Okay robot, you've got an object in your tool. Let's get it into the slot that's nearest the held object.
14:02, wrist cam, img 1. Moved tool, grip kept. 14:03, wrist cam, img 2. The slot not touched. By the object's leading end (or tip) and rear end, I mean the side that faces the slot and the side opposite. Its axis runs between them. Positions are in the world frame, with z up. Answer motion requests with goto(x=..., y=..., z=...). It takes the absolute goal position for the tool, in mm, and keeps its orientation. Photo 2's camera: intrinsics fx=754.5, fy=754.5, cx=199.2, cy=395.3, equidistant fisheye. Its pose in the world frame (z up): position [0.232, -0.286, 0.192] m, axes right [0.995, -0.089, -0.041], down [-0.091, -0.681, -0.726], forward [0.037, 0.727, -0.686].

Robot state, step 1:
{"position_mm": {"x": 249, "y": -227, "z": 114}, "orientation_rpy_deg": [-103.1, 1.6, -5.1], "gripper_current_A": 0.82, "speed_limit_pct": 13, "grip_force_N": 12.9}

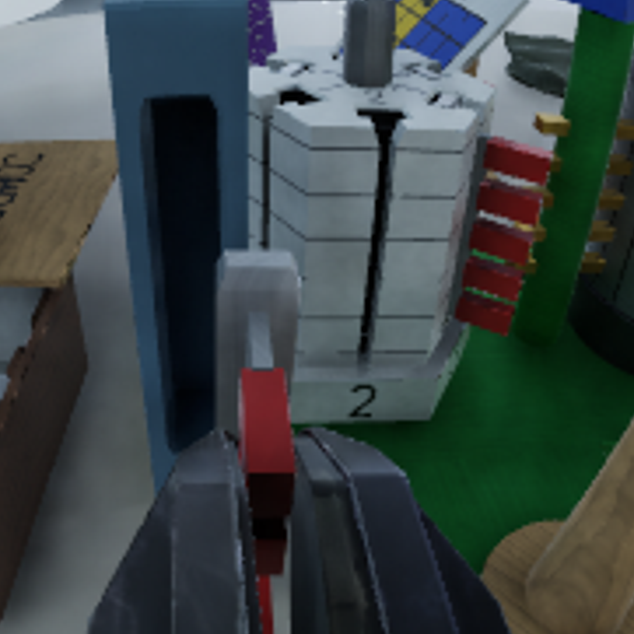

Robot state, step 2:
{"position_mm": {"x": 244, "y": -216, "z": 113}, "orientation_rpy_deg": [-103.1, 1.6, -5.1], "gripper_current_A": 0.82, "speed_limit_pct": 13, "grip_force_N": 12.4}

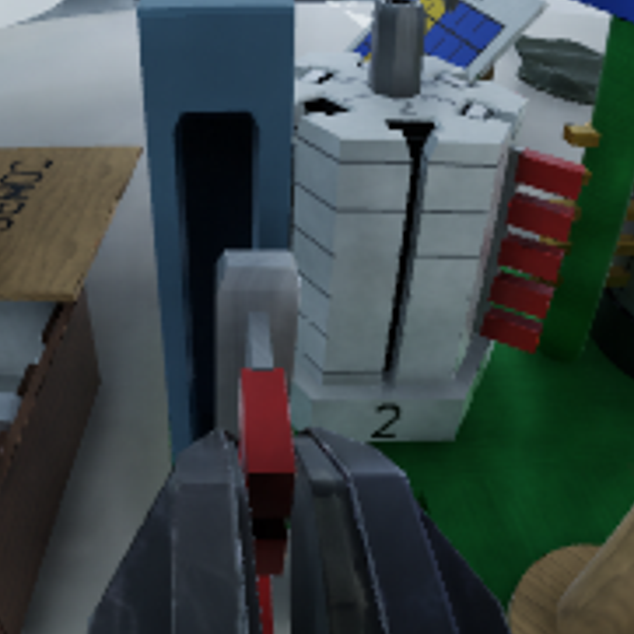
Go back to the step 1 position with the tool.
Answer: goto(x=249, y=-227, z=114)

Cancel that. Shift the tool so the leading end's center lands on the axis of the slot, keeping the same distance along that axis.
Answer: goto(x=239, y=-216, z=131)
